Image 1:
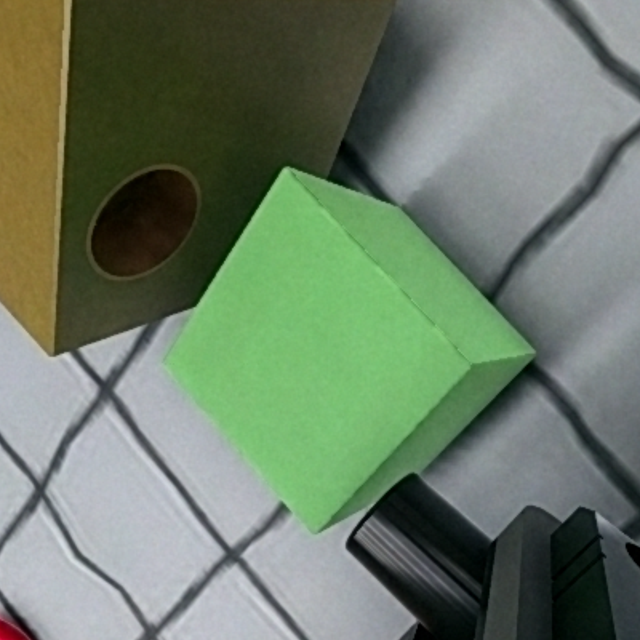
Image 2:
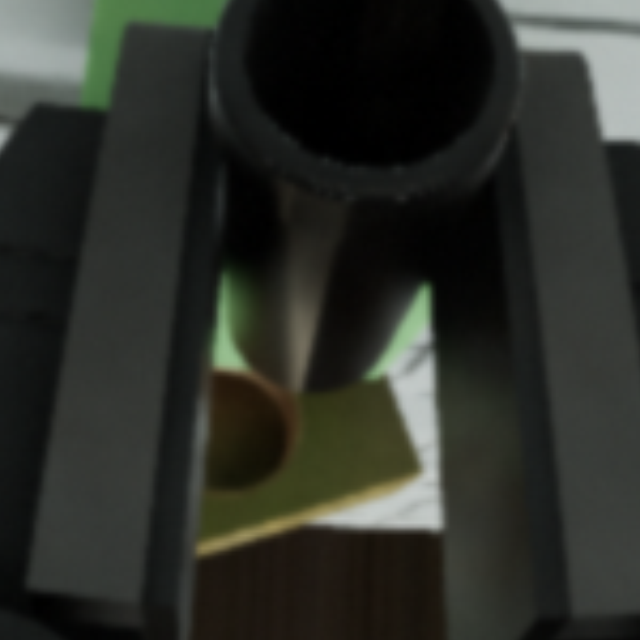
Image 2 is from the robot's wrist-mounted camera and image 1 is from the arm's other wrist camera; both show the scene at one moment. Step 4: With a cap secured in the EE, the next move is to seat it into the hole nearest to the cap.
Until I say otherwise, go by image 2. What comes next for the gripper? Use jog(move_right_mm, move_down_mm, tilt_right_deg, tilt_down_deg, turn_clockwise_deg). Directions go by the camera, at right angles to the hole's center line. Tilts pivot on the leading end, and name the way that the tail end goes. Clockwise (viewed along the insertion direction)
jog(-3.3, -0.6, 4, 2, 0)
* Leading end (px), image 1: (378, 508)
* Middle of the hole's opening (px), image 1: (146, 225)
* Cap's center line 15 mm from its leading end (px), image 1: (463, 586)
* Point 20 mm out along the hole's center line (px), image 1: (243, 329)
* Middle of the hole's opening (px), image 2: (224, 420)
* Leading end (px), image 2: (310, 315)
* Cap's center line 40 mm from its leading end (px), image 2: (361, 84)
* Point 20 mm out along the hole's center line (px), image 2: (238, 385)
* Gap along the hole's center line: 50 mm
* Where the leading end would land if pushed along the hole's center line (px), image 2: (253, 426)
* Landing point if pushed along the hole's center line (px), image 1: (133, 246)
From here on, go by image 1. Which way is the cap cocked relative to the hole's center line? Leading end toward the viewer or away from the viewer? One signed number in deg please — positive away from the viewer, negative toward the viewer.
0
